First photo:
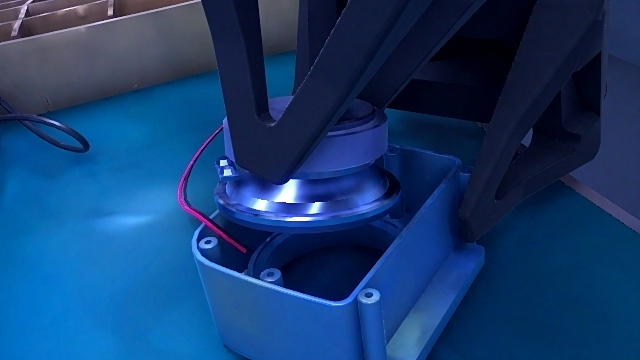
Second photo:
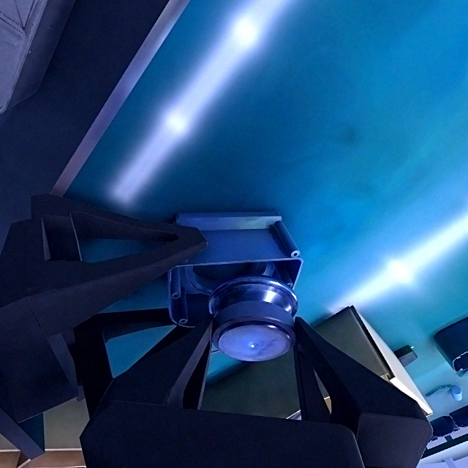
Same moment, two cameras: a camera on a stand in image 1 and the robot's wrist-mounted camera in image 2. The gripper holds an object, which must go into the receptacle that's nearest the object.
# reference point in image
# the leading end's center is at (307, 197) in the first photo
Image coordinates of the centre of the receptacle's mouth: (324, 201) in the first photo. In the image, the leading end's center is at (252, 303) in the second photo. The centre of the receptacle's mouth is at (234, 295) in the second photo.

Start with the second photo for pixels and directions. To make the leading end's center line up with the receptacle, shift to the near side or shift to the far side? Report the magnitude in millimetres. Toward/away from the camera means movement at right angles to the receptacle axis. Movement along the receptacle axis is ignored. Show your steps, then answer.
The second photo: leading end at (252, 303), receptacle at (234, 295)
The first photo: leading end at (307, 197), receptacle at (324, 201)
Let g be the gap along the axis, d the offset away from the second photo's camera, and s the offset to the right in the second photo
s ≈ 9.4 mm
In the second photo it looks 7.1 mm out along the axis: 0.8 g + 0.6 d - 0.02 s = 7.1
In the first photo it looks -4.7 mm across the axis (right is positive): -0.95 d - 0.3 s = -4.7
Solving: g = 7.6 mm, d = 2.0 mm
So: Near side, 2.0 mm
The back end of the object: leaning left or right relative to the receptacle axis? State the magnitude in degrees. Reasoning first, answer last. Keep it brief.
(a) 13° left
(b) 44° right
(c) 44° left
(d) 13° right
Leading end at (252, 303)
20 mm back along its center line: (253, 334)
If it were straight, that would be at (262, 333)
The difference has a component of 8.5 px left
At about 1.84 px/mm, that's 8.5 / 1.84 = 4.6 mm
Its back end leans asin(4.6 / 20) = 13° that way, so its leading end points right
So: a
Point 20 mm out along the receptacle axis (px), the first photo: (316, 144)
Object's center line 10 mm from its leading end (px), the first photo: (306, 164)
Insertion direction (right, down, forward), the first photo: [0.12, 0.85, 0.51]
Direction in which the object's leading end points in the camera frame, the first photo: [0.02, 0.95, 0.32]
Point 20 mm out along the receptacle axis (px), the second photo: (241, 324)
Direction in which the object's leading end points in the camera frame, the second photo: [0.02, -0.64, 0.77]
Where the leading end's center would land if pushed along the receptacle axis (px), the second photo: (249, 293)
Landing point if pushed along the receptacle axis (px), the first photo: (311, 219)
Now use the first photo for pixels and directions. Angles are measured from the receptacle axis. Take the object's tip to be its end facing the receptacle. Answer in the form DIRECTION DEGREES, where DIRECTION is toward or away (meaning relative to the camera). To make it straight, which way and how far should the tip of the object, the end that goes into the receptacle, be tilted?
away 12
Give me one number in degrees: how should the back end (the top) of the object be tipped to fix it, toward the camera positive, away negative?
+12°
